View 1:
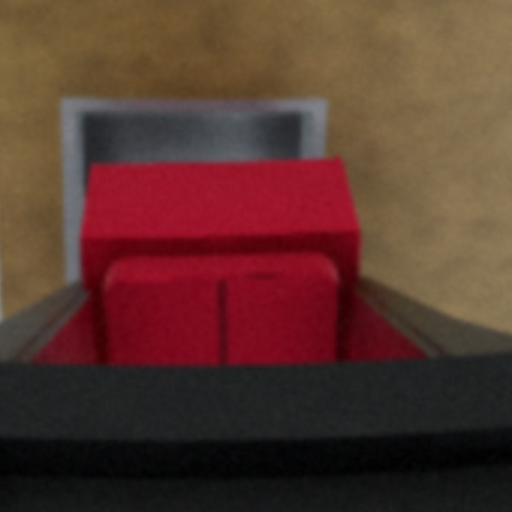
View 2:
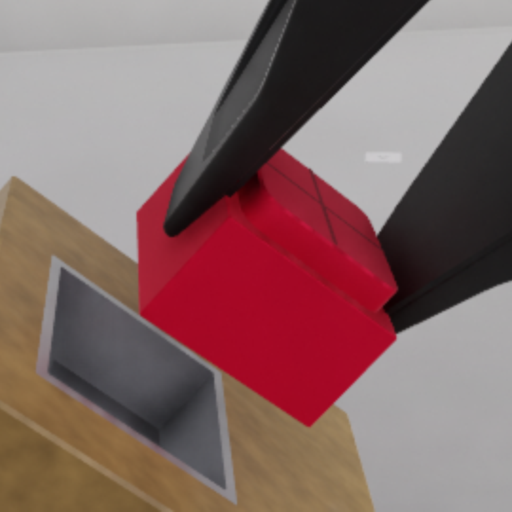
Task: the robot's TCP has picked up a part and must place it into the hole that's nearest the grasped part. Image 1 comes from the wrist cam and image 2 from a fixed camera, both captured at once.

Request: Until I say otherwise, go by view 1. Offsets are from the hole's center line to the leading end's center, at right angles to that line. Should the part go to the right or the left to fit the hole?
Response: It should go to the left.

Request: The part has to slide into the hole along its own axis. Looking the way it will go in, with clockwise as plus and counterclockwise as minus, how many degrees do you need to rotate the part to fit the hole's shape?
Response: +2°

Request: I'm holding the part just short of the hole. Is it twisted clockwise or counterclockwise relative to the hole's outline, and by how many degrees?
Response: Counterclockwise, 2 degrees.
